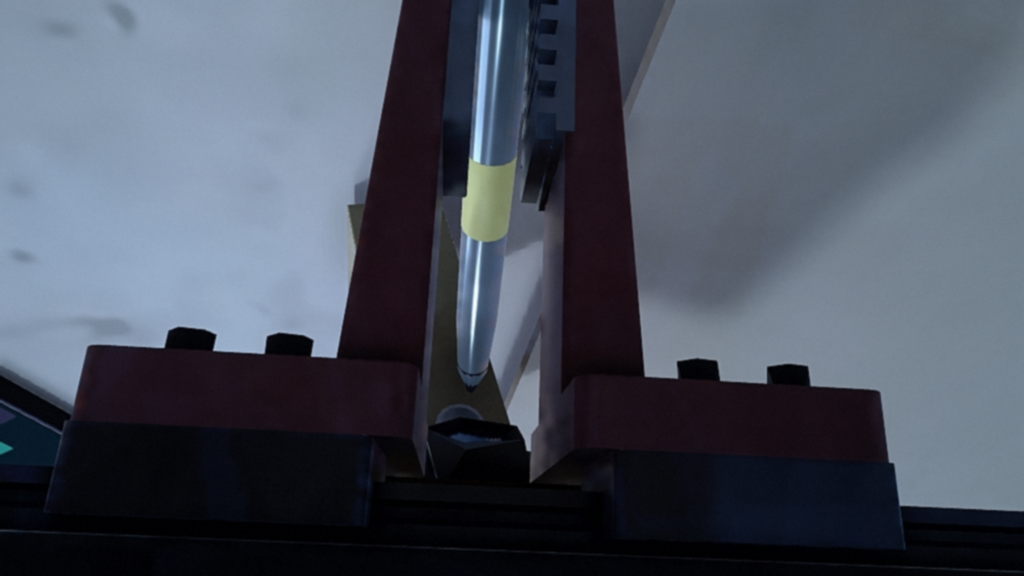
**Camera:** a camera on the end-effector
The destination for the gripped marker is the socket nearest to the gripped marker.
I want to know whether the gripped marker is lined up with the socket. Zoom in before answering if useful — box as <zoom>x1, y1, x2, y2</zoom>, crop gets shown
<zoom>350, 300, 530, 480</zoom>
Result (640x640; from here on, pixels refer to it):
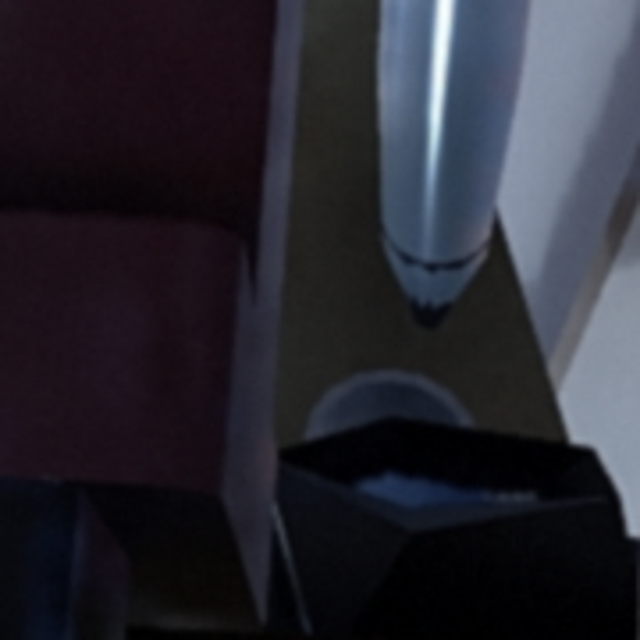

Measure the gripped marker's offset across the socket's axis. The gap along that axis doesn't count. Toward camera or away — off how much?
8.2 mm away from the camera.

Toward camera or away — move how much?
8.2 mm toward the camera.

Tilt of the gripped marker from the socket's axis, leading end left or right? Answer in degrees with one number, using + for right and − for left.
3

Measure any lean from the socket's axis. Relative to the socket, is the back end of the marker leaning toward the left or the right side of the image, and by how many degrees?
Toward the left side, 3 degrees

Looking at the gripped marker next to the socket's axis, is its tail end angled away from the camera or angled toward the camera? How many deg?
toward, 1°
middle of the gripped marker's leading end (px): (429, 315)
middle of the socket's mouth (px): (392, 441)
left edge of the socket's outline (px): (319, 429)
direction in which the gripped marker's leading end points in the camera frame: [-0.09, 0.68, 0.72]

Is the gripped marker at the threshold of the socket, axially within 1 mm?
no
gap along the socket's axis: 3.0 mm
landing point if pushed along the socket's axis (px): (424, 342)
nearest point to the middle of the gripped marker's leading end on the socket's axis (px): (396, 415)
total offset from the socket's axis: 8.2 mm
